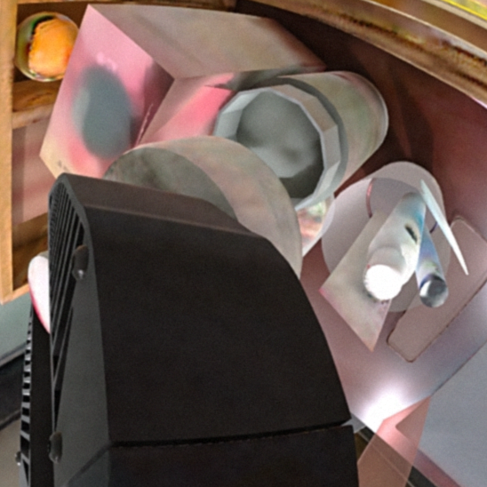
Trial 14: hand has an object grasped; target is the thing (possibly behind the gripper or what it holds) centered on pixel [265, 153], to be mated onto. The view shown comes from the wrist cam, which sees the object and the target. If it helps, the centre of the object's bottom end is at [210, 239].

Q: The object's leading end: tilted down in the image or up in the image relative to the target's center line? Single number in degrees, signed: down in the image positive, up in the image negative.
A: 8

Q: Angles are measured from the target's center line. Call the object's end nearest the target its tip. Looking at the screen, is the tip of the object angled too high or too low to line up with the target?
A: Too low

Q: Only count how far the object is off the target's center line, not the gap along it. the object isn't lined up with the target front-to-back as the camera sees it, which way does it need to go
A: back, away from the camera

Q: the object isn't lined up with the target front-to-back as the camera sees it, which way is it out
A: forward, toward the camera

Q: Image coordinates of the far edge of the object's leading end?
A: [151, 267]

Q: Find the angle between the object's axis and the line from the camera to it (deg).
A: 41°

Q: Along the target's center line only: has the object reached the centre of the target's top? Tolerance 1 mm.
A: no

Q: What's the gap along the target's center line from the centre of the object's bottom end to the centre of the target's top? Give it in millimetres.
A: 61 mm

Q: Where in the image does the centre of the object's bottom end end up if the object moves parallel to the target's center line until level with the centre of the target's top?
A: [289, 185]
